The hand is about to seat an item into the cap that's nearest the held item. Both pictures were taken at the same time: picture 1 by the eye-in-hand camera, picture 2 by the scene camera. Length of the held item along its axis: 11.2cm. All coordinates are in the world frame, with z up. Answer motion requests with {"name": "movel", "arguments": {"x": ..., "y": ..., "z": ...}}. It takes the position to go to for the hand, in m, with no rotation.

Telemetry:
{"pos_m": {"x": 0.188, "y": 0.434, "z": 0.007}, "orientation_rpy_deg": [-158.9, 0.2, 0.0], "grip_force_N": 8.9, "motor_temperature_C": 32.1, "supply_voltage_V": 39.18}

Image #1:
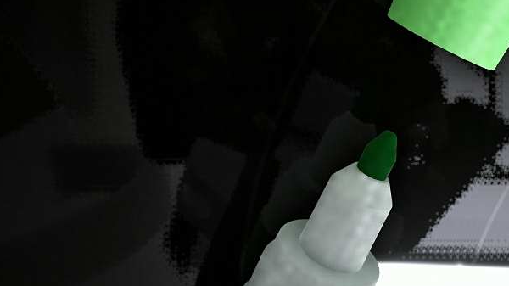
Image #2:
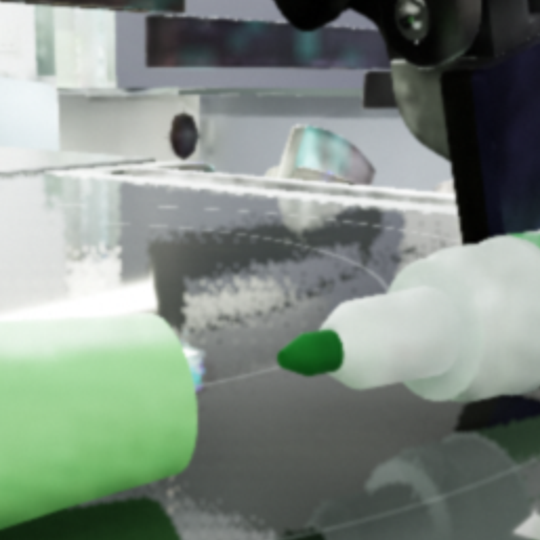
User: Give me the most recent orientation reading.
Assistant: [-158.9, 0.2, 0.0]
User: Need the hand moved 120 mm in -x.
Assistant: {"name": "movel", "arguments": {"x": 0.068, "y": 0.434, "z": 0.007}}
